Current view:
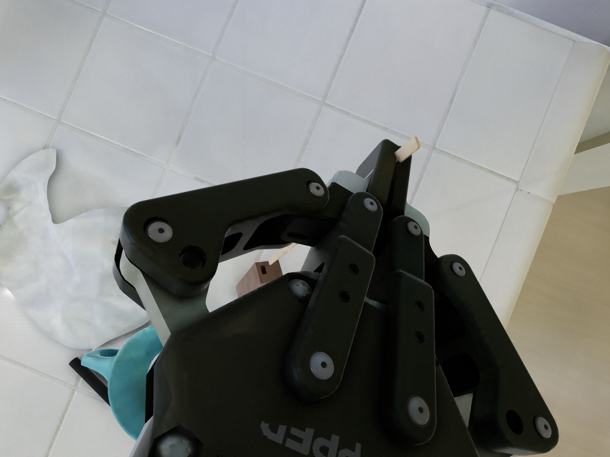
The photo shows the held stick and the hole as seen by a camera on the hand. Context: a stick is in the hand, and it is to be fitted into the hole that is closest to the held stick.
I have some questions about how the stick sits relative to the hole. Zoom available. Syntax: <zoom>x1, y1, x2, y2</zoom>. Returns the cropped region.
<zoom>210, 220, 310, 320</zoom>
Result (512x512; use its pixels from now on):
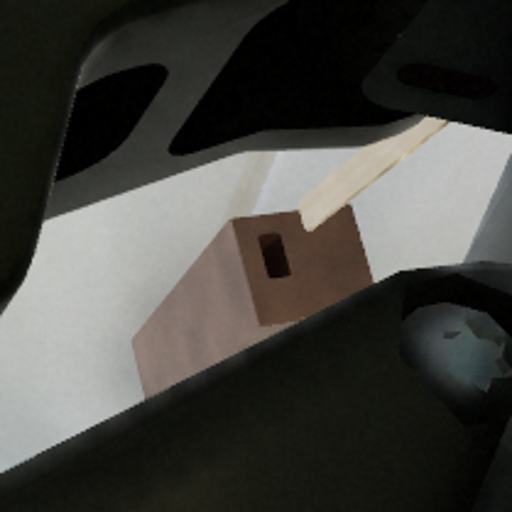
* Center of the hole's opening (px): (274, 255)
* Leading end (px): (305, 215)
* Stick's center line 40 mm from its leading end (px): (396, 141)
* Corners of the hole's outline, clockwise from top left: (256, 234), (279, 231), (291, 276), (268, 279)
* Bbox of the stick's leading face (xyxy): [298, 200, 312, 231]
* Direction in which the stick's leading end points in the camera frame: [-0.37, 0.31, 0.88]
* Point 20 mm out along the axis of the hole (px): (320, 203)
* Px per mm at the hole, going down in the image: 6.0
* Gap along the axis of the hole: 19 mm
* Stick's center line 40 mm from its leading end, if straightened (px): (412, 94)
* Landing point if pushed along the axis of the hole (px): (262, 264)
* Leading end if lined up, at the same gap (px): (317, 206)
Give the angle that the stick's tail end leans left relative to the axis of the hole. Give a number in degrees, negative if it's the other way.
+3
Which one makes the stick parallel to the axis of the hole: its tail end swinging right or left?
Right
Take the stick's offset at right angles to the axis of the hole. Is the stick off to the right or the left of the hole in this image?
The left
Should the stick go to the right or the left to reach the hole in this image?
The right
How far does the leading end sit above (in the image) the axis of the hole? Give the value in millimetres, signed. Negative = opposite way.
-2
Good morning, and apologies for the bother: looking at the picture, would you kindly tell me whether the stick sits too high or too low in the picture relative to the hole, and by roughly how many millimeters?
Too low, by 2 mm
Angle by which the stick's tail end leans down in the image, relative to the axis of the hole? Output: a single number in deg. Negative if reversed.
+10
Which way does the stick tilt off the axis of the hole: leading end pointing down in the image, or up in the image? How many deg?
Up, 10 degrees
